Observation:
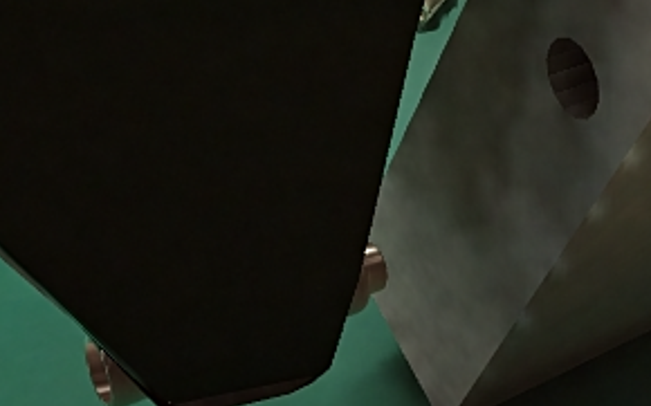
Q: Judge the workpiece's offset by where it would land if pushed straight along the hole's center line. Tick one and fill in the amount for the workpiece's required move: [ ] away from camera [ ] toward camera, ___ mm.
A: Toward camera, 4 mm
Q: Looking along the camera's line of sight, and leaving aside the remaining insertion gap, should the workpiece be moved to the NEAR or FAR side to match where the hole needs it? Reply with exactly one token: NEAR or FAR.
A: NEAR
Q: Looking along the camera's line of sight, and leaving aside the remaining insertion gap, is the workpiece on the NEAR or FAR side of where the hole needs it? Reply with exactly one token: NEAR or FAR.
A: FAR
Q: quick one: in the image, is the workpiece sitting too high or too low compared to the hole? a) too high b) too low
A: b
